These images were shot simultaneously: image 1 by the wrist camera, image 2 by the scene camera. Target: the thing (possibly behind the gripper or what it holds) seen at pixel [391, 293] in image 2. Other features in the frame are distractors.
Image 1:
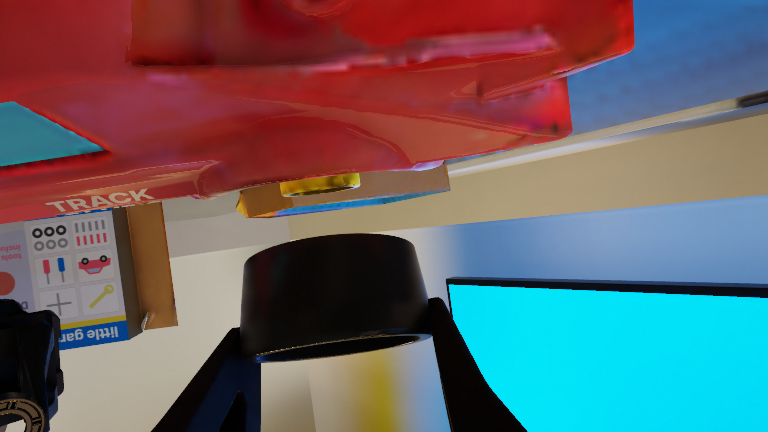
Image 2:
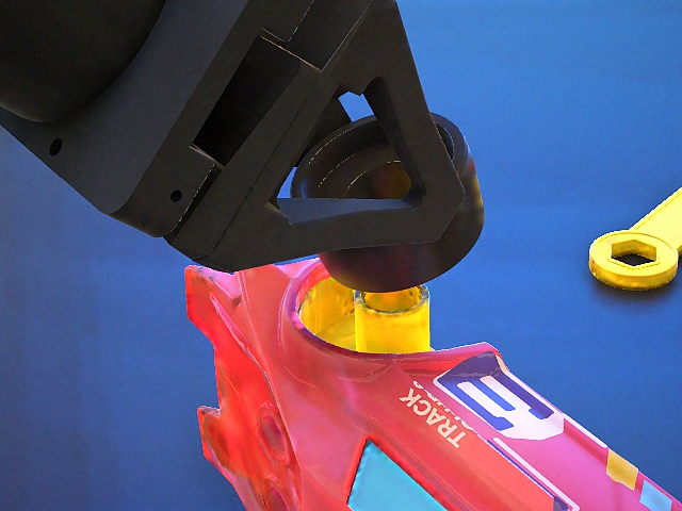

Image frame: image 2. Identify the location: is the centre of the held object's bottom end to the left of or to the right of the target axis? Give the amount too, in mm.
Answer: 3.1 mm right
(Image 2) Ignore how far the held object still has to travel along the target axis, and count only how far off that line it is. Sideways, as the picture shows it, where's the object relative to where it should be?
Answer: Too far right
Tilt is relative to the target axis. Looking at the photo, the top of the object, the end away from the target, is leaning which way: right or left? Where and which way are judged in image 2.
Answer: left
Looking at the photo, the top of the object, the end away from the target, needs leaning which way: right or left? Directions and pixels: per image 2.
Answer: right
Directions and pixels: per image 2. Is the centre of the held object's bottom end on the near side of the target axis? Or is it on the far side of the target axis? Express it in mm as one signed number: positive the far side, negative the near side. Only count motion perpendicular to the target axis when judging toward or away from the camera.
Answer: +1.5
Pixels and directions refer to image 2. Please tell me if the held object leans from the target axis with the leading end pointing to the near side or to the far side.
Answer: Far side
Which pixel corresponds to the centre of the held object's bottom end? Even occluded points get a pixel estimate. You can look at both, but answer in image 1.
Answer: [331, 259]
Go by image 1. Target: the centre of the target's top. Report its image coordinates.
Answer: [321, 191]
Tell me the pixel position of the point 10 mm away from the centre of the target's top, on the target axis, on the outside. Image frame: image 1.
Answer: [326, 230]
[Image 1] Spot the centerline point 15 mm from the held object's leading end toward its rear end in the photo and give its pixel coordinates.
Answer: [337, 317]
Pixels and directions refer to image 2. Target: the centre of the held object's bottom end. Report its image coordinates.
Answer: [402, 233]
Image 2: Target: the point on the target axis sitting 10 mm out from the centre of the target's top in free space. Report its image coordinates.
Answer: [391, 261]
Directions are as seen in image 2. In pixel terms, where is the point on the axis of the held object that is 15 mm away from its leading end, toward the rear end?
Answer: [385, 190]
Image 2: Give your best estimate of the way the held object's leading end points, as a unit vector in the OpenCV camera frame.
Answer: [0.31, 0.72, 0.62]
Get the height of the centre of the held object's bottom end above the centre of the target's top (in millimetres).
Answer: 17.7
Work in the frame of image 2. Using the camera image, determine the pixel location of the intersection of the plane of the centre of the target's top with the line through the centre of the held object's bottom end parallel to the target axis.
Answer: [403, 290]
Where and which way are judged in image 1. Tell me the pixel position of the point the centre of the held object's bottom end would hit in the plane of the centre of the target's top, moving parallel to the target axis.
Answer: [322, 192]
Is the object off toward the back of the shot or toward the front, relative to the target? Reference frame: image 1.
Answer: Toward the back
